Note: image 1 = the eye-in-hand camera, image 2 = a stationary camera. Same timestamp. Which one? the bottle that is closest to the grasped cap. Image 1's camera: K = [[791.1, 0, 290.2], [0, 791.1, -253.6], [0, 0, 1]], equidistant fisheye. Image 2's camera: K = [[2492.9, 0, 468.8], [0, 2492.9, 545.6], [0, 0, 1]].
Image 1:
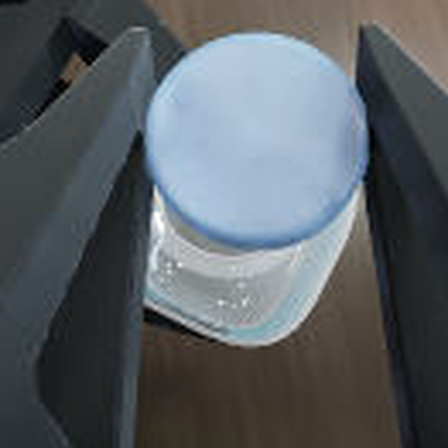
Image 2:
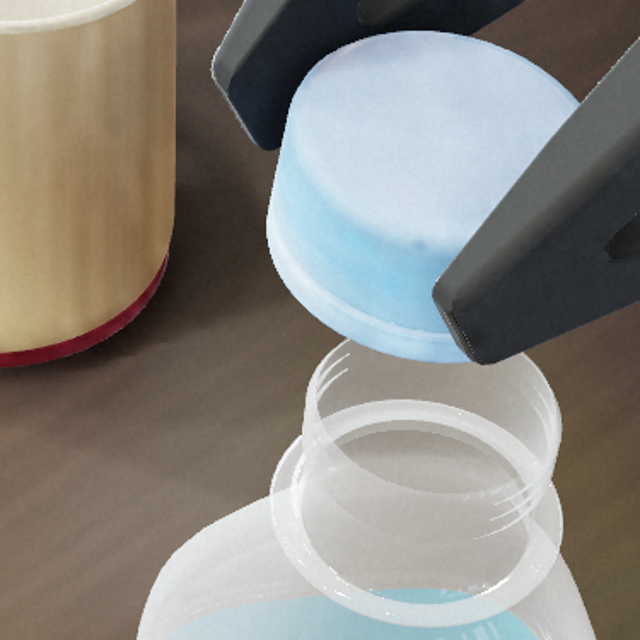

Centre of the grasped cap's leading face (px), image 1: (258, 153)
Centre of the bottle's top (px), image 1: (230, 186)
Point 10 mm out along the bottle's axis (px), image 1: (231, 178)
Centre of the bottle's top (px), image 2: (437, 405)
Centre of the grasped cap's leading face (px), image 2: (420, 249)
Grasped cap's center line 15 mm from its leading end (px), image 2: (450, 137)
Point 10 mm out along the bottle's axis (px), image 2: (450, 337)
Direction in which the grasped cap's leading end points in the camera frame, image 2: [-0.20, 0.61, 0.77]
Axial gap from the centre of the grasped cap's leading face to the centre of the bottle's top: 20.2 mm
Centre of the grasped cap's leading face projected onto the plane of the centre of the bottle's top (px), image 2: (394, 392)
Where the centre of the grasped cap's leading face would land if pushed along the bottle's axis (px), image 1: (252, 173)
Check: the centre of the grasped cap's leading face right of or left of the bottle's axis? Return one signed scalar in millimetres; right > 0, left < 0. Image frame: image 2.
-4.6
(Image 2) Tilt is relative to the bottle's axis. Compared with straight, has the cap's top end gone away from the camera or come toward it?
Toward
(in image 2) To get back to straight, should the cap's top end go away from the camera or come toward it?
Away
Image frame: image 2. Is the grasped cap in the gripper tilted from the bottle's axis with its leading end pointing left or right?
Left
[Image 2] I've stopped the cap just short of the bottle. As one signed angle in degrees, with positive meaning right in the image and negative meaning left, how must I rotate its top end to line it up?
-3°
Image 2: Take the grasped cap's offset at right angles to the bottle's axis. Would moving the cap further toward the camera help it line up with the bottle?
Yes
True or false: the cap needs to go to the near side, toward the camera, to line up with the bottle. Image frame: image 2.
True
